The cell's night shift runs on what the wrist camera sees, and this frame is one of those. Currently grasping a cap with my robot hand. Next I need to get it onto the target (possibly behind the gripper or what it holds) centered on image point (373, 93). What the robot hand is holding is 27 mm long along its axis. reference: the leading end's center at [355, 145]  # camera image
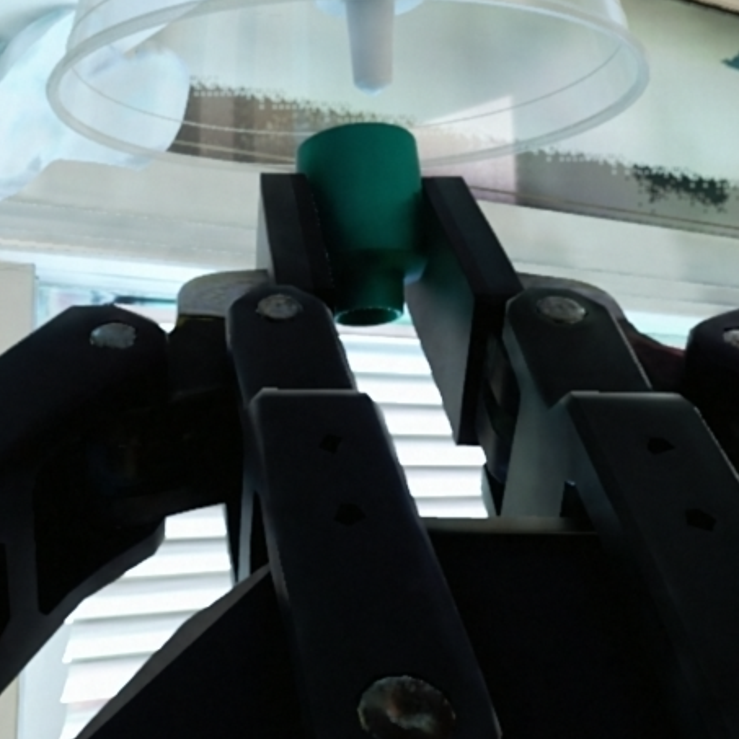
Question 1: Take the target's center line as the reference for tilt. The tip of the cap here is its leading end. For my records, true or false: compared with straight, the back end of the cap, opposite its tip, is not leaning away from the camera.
True

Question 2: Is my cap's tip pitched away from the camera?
Yes.

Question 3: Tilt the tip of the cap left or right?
Right

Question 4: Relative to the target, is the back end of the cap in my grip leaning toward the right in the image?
Yes

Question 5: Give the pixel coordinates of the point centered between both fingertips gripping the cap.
[355, 233]

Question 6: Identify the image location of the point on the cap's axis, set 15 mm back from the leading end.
[361, 237]

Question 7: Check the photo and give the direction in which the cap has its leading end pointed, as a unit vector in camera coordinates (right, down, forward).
[0.00, -0.90, 0.44]

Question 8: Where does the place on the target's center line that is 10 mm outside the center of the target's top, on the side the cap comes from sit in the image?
[375, 156]

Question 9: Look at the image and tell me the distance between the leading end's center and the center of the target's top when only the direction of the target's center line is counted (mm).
8.4

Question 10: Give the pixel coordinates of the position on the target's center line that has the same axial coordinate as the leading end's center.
[375, 145]

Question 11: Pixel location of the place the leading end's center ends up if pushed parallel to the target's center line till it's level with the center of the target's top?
[353, 93]
